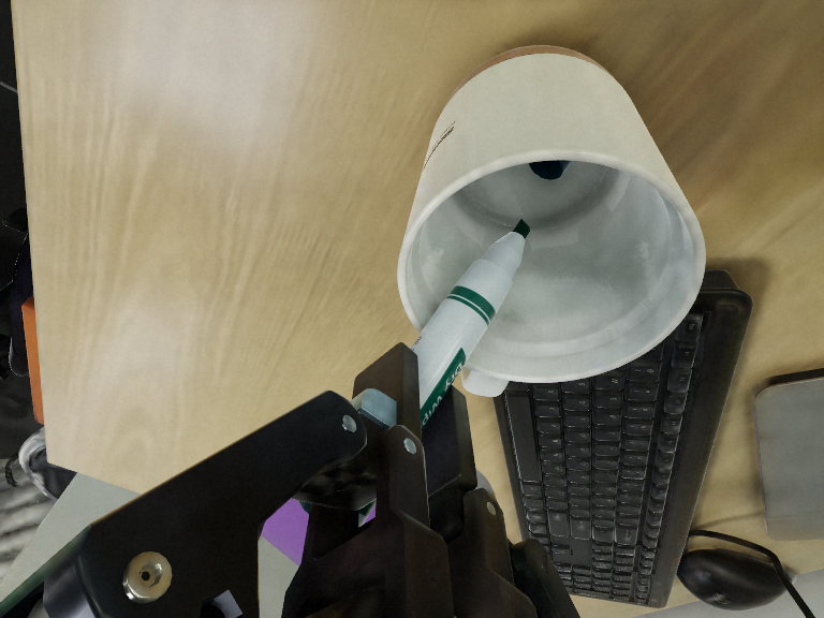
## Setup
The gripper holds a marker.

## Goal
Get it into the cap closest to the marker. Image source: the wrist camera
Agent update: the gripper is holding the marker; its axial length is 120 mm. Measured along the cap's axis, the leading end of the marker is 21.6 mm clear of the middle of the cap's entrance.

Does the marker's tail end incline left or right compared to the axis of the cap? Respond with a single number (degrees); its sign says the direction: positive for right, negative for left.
-1
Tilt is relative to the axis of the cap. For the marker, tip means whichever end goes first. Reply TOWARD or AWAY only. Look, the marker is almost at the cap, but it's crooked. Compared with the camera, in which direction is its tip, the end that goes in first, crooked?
TOWARD
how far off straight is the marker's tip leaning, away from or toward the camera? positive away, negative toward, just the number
-2°
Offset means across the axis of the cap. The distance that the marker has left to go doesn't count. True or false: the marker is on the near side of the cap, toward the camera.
False
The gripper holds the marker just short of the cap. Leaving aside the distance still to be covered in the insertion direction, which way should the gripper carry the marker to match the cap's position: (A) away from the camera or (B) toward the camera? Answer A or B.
B
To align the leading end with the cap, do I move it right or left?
left
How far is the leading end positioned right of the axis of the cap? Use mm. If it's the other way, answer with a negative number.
+5
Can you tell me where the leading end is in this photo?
[525, 221]
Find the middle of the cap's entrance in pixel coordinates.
[545, 165]
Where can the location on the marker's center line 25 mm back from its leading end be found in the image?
[489, 273]
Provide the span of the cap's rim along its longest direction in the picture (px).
35
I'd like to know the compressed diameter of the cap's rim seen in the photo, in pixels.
24
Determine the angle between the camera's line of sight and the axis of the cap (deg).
50
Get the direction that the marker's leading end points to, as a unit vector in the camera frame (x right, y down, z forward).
[0.56, -0.78, 0.28]
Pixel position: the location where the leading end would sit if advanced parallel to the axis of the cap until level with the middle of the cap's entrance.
[551, 180]
